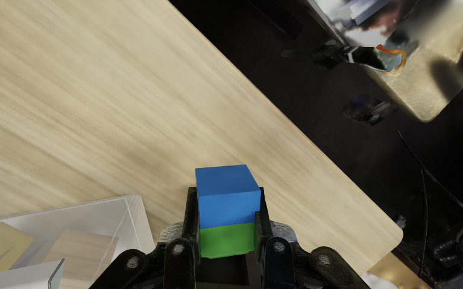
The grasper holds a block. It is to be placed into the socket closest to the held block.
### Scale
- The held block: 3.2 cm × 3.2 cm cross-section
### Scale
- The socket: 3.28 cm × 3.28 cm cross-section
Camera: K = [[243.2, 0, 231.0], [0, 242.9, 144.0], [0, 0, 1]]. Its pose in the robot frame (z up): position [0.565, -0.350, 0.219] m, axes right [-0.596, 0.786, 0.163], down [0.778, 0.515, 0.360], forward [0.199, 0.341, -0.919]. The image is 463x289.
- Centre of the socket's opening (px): [221, 261]
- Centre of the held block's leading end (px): [225, 240]
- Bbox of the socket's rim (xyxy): [193, 241, 249, 285]
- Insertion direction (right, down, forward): [-0.15, 0.93, 0.34]
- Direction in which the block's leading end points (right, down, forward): [-0.01, 0.94, 0.35]
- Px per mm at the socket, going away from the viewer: 1.2
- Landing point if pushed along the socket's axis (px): [221, 261]
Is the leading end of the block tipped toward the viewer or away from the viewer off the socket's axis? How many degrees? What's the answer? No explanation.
Away, 2 degrees
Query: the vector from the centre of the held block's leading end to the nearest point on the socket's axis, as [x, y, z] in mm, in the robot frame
[-0.1, 0.2, -0.4]
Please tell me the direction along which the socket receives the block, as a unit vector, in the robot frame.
[0.88, 0.48, 0.00]
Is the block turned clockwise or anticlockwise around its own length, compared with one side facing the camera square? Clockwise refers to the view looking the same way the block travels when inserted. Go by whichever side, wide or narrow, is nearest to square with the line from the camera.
Anticlockwise
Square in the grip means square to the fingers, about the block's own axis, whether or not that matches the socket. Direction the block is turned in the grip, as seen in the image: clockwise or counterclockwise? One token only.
counterclockwise
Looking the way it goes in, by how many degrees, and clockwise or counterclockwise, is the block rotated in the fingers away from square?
It's rotated 9° counterclockwise away from square.
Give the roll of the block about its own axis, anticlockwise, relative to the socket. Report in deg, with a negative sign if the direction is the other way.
8
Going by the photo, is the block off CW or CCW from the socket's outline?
It's off 8° CCW.
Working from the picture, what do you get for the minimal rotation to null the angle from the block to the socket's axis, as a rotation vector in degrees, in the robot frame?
[0, 1, -8]
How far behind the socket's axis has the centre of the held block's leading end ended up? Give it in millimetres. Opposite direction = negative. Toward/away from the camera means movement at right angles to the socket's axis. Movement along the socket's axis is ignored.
0
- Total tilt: 8 degrees
